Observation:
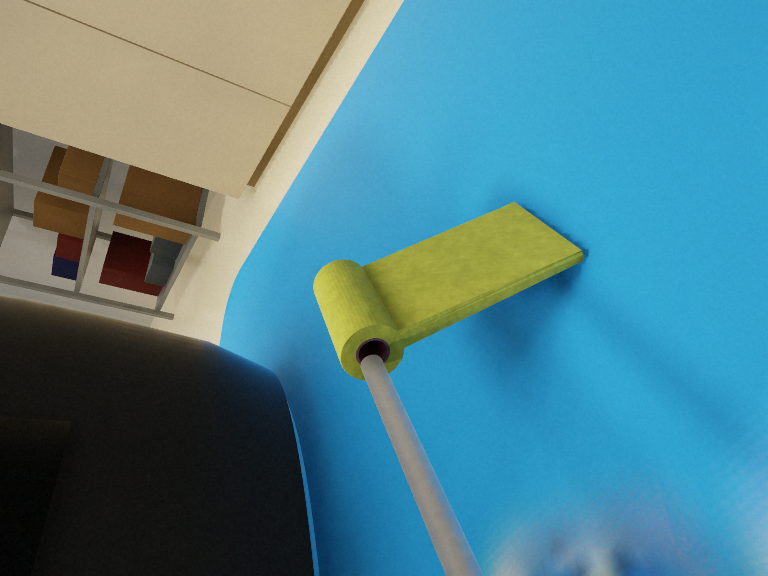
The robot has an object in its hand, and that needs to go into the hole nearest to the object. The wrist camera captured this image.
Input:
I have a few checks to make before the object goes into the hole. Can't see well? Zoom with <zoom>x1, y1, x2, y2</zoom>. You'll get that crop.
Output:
<zoom>300, 330, 420, 450</zoom>
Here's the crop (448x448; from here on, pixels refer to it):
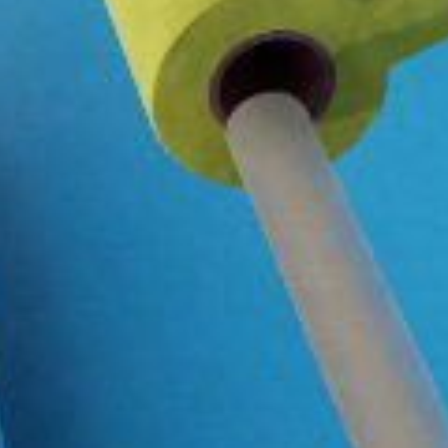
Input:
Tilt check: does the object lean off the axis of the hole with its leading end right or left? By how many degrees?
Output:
0°
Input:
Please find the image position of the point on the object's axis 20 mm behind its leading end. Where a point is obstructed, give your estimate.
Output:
(346,308)
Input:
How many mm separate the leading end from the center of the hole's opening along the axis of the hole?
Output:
1.4 mm
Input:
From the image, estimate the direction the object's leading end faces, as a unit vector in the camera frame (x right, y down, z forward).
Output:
[-0.27, -0.47, 0.84]
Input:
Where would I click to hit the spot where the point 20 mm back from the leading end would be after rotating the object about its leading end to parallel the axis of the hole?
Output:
(347,305)
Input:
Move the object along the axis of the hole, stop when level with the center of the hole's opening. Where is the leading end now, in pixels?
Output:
(260,113)
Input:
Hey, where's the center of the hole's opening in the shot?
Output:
(272,86)
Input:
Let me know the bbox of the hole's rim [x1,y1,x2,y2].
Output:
[218, 38, 326, 133]
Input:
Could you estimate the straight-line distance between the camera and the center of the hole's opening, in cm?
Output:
15.5 cm
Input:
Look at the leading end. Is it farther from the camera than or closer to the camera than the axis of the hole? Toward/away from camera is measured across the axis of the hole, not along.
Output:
Farther
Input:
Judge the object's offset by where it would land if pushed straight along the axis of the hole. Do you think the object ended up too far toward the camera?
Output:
No
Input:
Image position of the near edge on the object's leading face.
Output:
(250,93)
